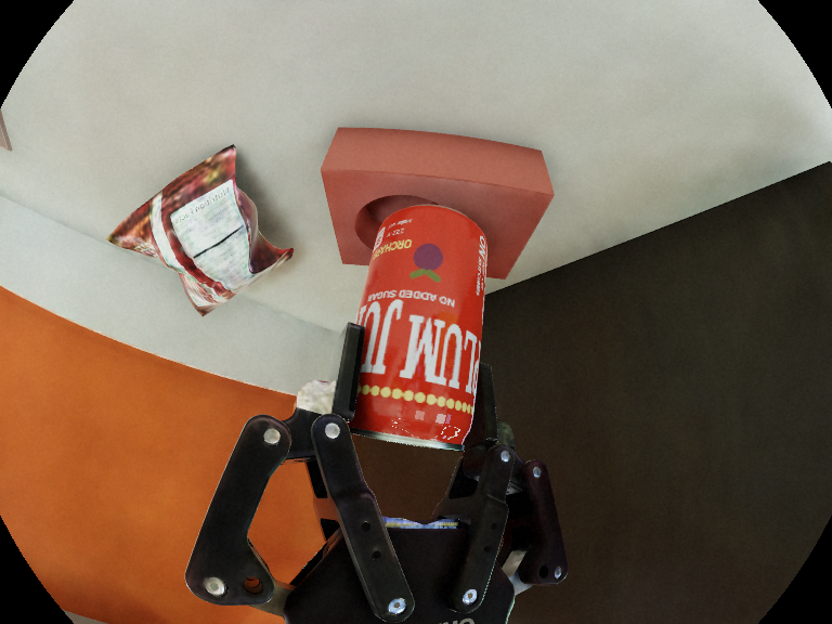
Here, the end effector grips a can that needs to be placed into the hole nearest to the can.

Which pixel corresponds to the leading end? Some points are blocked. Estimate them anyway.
(433, 234)

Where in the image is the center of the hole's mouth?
(405, 231)

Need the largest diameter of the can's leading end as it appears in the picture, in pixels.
93 px

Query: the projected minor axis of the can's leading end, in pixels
56 px

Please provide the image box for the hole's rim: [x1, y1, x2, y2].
[354, 195, 457, 259]

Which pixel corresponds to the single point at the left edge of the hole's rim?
(354, 228)

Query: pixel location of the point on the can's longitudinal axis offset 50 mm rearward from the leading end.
(419, 321)

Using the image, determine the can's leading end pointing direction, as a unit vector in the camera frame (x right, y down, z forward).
[0.15, -0.91, 0.39]

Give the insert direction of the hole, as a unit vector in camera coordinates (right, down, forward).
[0.07, -0.91, 0.41]

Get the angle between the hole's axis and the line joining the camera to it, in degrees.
52°

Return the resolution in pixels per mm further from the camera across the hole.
1.1

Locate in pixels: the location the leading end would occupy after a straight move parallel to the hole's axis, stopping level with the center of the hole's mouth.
(434, 224)

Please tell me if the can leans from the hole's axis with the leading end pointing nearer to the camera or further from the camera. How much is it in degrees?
Nearer, 1°

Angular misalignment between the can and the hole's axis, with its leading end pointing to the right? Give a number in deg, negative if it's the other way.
5

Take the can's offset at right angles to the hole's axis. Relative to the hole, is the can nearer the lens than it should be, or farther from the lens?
Nearer
